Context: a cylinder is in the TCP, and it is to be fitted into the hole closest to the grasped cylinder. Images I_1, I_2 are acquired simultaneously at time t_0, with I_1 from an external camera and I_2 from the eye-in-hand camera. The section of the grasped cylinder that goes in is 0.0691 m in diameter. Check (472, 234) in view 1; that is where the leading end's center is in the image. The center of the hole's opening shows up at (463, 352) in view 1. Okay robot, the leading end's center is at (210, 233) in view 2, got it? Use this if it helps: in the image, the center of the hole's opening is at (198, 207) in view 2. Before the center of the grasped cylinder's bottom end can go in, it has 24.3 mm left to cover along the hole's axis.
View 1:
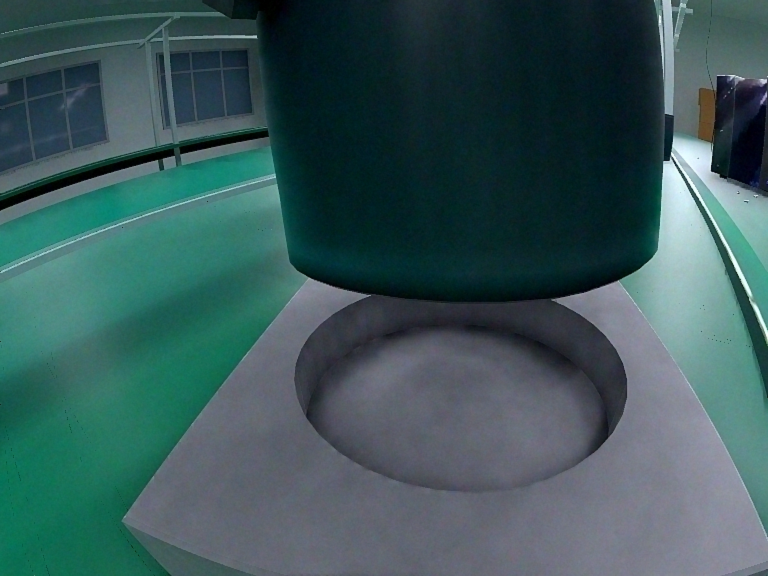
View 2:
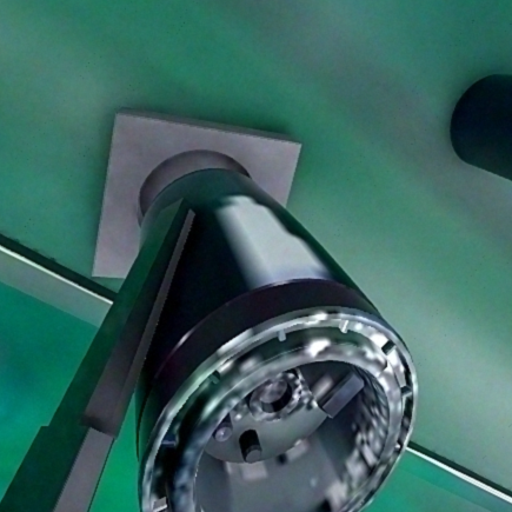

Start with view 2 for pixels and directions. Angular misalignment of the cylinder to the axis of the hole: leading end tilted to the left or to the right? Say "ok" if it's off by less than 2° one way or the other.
Left
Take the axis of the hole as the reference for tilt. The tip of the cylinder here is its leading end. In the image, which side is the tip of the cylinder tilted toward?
Left
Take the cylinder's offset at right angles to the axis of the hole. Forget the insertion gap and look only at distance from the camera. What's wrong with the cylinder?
Too far from the camera.
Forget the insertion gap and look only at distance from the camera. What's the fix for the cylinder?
Move it toward the camera.
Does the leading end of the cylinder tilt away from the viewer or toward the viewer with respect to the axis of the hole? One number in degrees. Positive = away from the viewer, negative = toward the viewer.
2
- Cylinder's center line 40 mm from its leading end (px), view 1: (456, 26)
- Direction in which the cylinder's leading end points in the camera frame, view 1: [0.09, 0.94, 0.34]
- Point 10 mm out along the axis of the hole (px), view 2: (200, 216)
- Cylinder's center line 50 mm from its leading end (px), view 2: (240, 307)
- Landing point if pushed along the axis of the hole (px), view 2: (205, 209)
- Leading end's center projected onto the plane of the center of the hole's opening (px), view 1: (467, 341)
